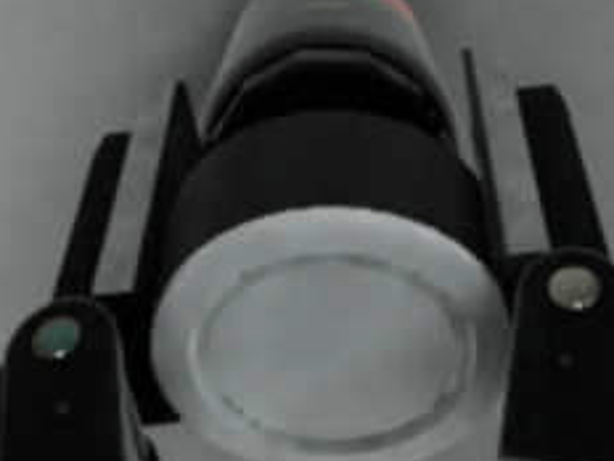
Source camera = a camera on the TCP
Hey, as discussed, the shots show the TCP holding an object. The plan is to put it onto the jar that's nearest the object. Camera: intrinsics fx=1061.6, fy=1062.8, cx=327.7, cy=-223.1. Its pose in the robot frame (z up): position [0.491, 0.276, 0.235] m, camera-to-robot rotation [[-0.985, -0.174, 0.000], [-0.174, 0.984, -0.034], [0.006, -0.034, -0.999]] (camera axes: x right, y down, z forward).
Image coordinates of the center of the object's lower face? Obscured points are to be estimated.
[332, 238]

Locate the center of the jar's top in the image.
[330, 185]

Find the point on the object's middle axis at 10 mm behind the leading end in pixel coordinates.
[332, 306]

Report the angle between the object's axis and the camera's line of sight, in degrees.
47

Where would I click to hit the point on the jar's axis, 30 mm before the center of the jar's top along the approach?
[332, 278]

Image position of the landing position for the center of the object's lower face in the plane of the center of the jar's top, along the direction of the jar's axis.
[331, 197]

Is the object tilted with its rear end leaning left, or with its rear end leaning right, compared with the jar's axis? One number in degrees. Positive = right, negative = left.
-1

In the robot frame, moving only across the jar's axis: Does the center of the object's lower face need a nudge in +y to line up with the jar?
No

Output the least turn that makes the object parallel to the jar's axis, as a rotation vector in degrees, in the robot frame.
[25, 4, 0]

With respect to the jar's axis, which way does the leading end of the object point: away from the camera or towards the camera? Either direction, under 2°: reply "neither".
Towards

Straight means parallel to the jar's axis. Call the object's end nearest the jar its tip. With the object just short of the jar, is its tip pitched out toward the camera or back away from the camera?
Out toward the camera

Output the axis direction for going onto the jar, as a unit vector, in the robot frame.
[0.00, 0.00, -1.00]

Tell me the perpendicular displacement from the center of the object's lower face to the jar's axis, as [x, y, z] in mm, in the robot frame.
[0.5, -1.6, 0.0]

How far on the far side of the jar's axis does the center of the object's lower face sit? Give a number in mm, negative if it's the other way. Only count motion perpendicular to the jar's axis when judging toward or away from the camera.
2

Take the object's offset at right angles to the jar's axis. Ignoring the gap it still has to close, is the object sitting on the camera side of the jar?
No
